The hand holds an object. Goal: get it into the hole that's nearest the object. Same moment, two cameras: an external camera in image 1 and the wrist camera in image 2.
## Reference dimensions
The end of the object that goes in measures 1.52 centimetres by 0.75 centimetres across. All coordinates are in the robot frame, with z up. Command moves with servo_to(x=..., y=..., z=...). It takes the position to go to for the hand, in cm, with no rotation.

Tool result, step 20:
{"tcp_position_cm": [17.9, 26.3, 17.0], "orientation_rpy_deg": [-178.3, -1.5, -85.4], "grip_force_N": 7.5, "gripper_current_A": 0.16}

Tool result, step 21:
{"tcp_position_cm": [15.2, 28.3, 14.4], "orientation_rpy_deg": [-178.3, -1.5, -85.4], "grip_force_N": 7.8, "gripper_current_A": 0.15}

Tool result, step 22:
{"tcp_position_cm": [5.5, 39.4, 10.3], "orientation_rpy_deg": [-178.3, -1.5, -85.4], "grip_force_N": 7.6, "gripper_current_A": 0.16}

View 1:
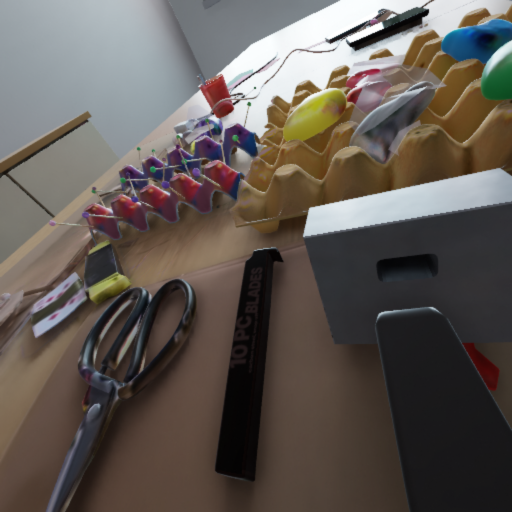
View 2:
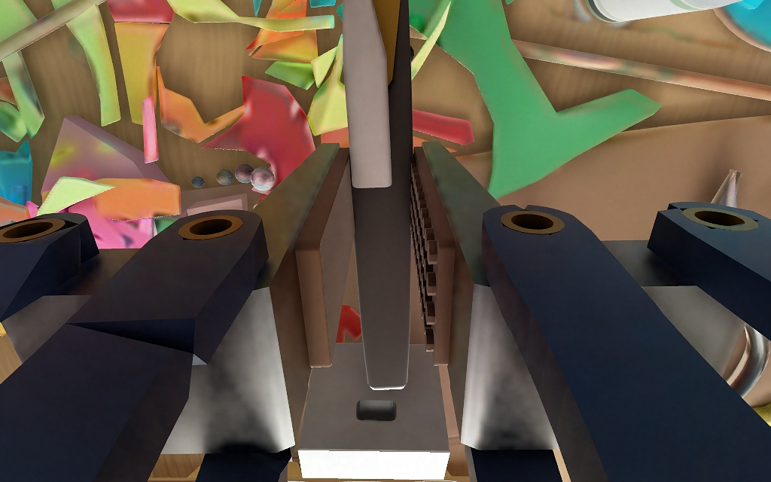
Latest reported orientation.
[-178.3, -1.5, -85.4]
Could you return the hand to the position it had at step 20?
servo_to(x=17.9, y=26.3, z=17.0)
